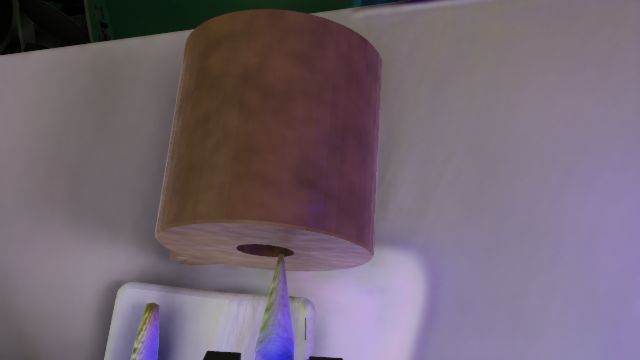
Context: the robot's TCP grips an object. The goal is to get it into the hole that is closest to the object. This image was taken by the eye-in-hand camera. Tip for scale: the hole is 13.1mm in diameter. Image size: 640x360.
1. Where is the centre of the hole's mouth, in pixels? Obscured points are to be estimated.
x=265, y=250
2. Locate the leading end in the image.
x=281, y=255
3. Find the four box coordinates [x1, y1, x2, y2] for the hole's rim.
[236, 244, 294, 257]
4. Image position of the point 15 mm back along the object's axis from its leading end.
x=277, y=318
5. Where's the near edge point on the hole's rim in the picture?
x=265, y=244
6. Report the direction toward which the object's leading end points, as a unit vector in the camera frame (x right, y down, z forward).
[0.03, -0.83, 0.56]
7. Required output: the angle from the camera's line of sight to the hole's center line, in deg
78
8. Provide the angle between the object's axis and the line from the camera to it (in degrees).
63
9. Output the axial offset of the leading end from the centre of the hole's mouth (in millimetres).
1
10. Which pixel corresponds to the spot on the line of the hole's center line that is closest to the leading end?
x=264, y=254
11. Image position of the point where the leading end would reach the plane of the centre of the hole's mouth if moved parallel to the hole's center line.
x=281, y=251
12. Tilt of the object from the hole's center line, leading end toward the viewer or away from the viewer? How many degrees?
16° away
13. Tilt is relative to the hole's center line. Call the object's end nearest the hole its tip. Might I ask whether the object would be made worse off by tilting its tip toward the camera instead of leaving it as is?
No
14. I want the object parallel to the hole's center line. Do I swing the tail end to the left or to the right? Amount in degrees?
1° left
